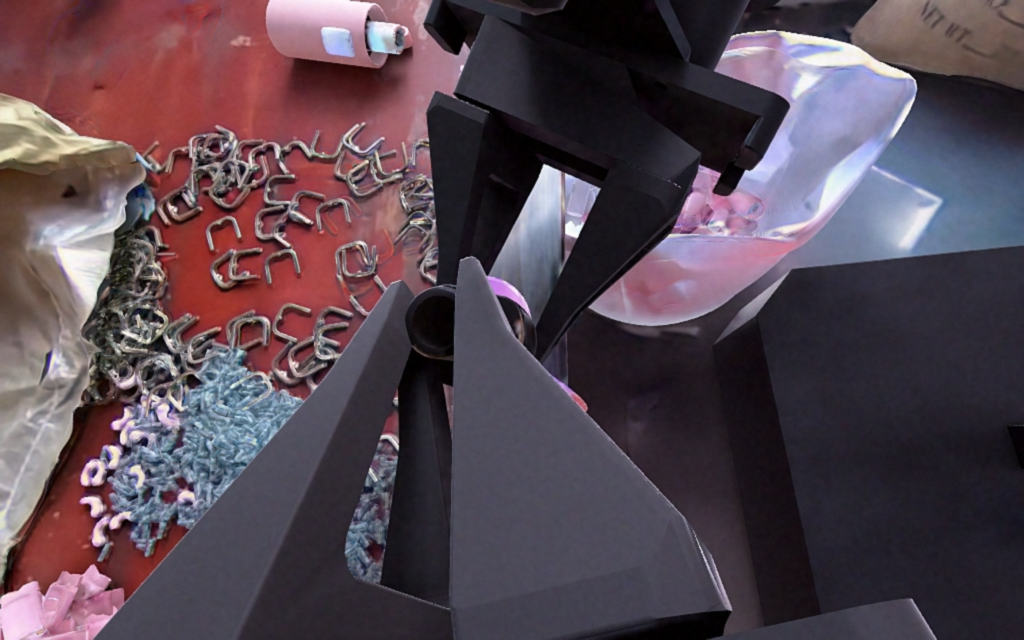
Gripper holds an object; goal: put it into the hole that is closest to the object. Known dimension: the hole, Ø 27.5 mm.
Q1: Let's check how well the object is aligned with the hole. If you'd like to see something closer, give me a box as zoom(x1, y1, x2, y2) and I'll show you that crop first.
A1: zoom(410, 210, 670, 470)
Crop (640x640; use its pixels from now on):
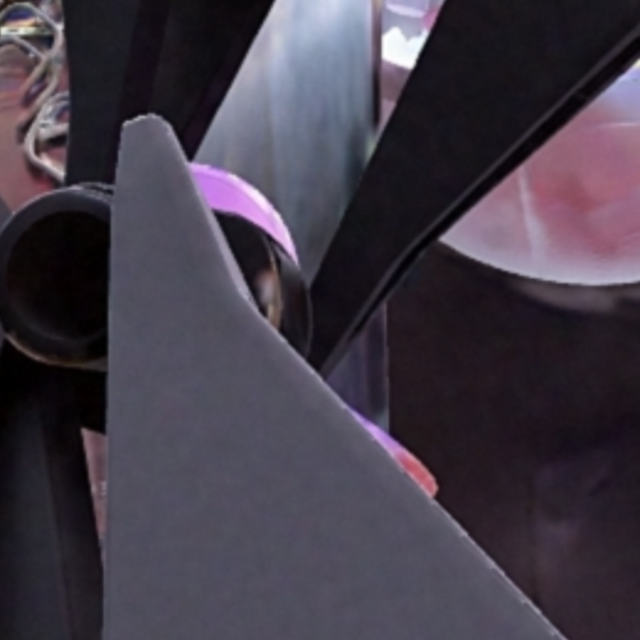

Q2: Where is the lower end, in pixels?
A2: [203, 323]

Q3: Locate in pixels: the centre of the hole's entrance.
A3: [176, 276]

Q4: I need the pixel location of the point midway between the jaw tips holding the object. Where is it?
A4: [82, 192]

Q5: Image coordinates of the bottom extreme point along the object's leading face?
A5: [205, 435]

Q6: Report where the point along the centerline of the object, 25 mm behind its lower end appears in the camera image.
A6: [153, 305]

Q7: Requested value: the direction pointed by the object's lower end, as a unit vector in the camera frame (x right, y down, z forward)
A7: [0.17, 0.12, 0.98]

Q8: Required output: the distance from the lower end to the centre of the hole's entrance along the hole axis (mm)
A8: 4

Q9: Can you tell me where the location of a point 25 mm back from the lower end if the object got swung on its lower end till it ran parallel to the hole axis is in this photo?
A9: [168, 271]

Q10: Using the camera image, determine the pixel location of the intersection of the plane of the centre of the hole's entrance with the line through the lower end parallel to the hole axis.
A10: [208, 330]

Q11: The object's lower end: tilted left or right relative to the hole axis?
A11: right

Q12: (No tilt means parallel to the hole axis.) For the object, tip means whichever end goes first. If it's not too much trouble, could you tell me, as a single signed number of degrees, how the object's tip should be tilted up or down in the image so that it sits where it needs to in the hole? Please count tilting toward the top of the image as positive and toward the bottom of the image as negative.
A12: -8°

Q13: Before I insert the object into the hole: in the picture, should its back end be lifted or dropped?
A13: Lifted

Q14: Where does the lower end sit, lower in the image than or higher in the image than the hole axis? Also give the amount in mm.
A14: 7 mm lower
